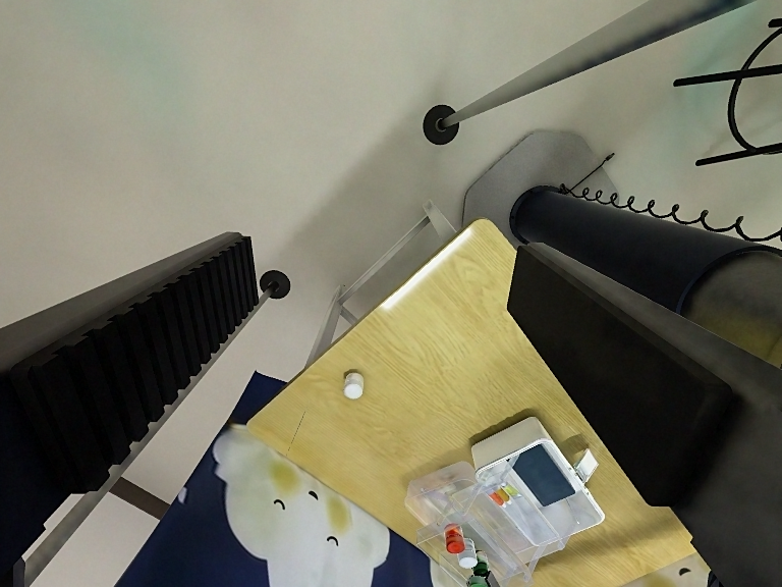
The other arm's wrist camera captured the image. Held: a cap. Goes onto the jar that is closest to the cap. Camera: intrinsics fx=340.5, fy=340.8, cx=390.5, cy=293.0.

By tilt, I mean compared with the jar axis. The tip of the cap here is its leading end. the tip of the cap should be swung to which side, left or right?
left

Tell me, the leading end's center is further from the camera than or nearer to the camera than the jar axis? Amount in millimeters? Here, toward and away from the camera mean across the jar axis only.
Can't tell exactly from this view: probably between 11.0 mm nearer and 3.0 mm further. A closer look or another angle would help.

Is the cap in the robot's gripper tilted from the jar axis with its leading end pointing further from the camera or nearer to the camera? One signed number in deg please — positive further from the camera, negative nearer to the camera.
-5

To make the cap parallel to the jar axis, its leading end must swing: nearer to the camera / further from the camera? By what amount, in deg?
5 degrees further
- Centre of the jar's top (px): (481, 573)
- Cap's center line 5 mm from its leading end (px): (479, 583)
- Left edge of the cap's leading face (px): (469, 579)
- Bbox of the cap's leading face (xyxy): [469, 575, 489, 584]
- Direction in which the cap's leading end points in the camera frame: [0.17, -0.49, 0.85]
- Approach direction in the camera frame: [0.00, -0.39, 0.92]
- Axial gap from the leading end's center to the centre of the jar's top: 13.7 mm
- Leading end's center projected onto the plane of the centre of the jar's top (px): (477, 571)
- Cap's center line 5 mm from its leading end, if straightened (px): (480, 583)
